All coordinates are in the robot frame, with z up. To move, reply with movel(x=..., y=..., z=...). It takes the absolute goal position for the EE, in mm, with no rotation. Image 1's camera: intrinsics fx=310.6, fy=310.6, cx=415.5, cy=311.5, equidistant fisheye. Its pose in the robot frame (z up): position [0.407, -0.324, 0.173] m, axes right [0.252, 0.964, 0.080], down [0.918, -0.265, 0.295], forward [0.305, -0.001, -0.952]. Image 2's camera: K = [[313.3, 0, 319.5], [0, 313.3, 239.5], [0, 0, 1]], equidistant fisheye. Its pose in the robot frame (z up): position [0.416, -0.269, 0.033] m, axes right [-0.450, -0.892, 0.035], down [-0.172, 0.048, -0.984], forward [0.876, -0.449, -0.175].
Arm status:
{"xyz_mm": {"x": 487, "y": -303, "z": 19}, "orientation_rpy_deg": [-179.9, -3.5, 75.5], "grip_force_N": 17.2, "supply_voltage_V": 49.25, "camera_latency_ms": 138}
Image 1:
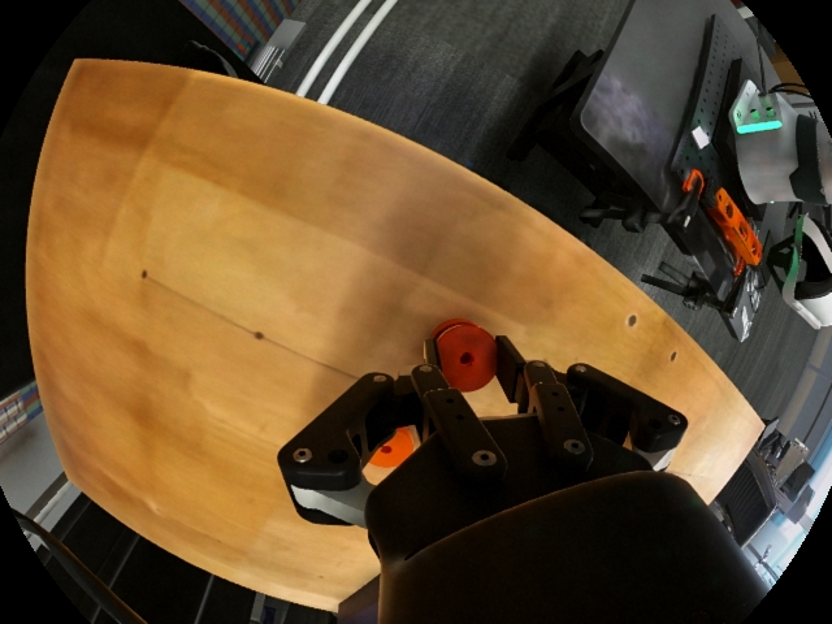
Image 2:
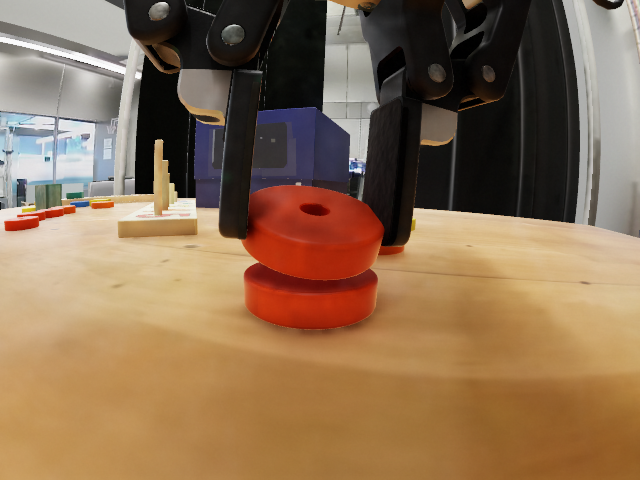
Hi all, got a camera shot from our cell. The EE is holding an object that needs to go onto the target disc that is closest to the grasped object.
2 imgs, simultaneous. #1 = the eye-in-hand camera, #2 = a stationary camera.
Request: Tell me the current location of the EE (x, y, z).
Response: {"x": 487, "y": -303, "z": 19}
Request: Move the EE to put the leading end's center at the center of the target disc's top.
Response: movel(x=487, y=-304, z=10)
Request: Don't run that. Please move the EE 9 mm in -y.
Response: movel(x=487, y=-312, z=19)
